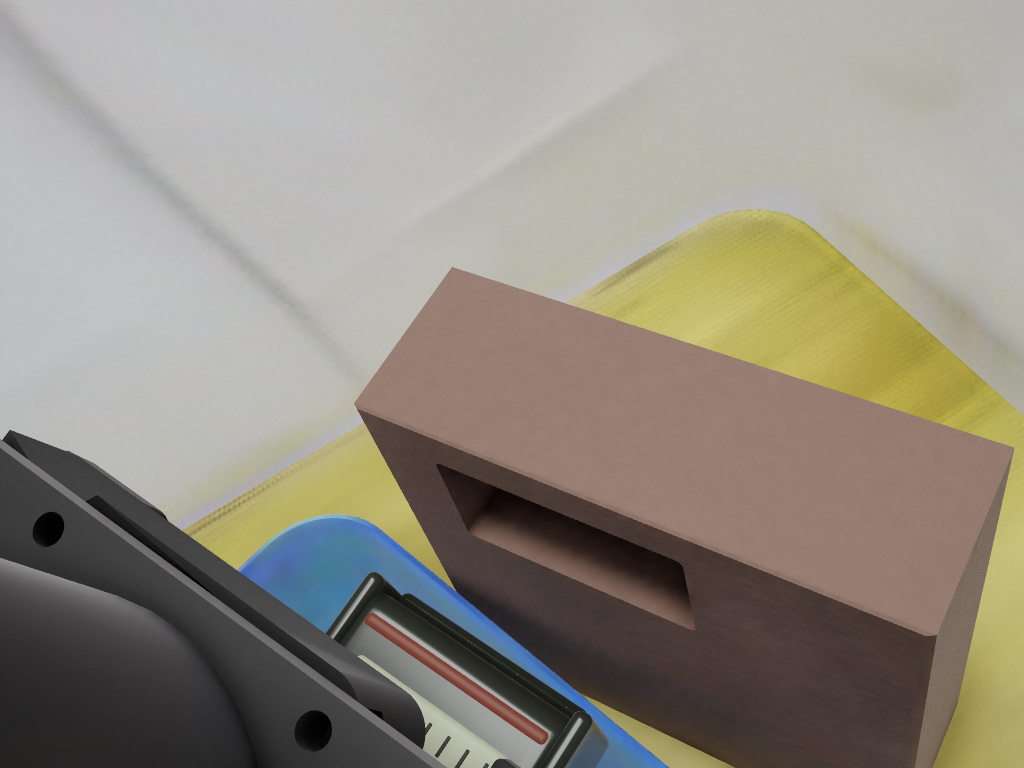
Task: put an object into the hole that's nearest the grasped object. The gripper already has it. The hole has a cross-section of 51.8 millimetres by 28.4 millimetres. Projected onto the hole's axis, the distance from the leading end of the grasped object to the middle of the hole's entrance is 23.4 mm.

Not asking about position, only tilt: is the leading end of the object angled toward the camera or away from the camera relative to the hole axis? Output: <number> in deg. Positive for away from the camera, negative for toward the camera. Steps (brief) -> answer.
If it were straight, the object would be seen about 76° from end-on
It's seen about 86° from end-on
Its rear end leans 86 - 76 = 10° away from the camera, so its leading end points toward the camera
So: -10
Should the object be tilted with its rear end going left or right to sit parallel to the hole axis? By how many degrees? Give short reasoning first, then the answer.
Leading end at (495, 650)
20 mm back along its center line: (432, 744)
If it were straight, that would be at (438, 747)
The difference has a component of 6.9 px left
At about 5.68 px/mm, that's 6.9 / 5.68 = 1.2 mm
Its rear end leans asin(1.2 / 20) = 3° that way, so its leading end points right
So: Right, 3 deg
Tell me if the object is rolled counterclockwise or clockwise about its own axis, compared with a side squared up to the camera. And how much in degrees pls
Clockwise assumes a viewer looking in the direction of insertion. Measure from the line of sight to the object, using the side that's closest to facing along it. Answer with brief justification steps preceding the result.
Across its leading end, its midline runs from (394, 582) to (605, 724)
Square to the camera, that would run from (388, 574) to (605, 727)
So it's rolled about 17° counterclockwise
So: Counterclockwise, 17 deg
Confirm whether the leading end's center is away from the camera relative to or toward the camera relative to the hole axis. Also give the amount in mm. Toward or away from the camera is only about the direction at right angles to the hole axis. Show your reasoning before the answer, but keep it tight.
Leading end at (495, 650), hole at (565, 547)
Gap along the axis ≈ 23.4 mm
Pushed straight in, it lands at (557, 546)
Its miss has a component of 3.4 px away from the camera
Scale that way ≈ 1.79 px/mm
Offset = 3.4 / 1.79 = 1.9 mm
So: Away, 1.9 mm
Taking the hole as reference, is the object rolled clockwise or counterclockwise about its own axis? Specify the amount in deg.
Clockwise, 6 deg
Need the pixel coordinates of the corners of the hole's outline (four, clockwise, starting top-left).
(434, 461), (682, 563), (696, 632), (469, 533)
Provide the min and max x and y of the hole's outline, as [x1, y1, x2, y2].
[434, 461, 696, 632]
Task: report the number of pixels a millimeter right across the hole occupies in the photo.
5.3
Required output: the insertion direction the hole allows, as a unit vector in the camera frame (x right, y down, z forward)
[0.50, -0.76, 0.42]
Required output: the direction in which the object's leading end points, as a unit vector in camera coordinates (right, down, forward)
[0.56, -0.79, 0.25]
